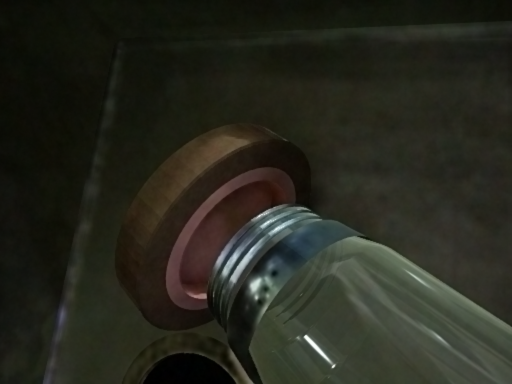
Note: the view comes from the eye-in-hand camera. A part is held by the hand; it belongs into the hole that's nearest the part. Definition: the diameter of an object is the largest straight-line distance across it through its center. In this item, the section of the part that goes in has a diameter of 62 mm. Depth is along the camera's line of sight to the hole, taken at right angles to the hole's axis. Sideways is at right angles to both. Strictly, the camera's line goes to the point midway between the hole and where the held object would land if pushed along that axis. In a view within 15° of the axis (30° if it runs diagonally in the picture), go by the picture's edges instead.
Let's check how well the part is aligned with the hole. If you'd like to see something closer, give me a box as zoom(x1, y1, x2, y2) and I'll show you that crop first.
zoom(120, 84, 420, 384)
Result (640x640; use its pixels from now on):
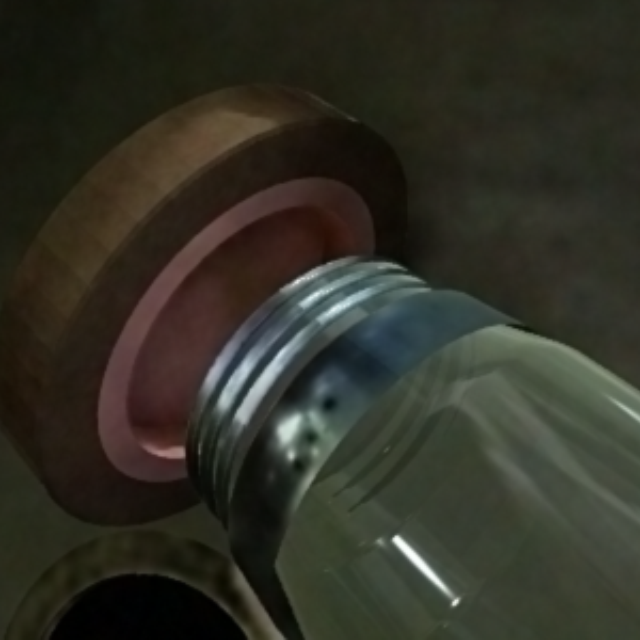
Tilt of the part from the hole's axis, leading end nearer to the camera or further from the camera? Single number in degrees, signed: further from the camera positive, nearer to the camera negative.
+8
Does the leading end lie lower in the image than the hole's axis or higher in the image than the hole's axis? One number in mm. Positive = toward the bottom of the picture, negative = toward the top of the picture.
0
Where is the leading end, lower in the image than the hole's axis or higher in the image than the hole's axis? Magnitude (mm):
0 mm
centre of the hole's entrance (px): (251, 336)
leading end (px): (313, 387)
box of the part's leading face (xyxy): [182, 253, 422, 511]
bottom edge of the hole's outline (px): (152, 454)
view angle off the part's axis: 57 deg
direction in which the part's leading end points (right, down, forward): [-0.61, -0.45, 0.66]
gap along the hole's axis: 19 mm
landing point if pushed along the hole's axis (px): (252, 335)
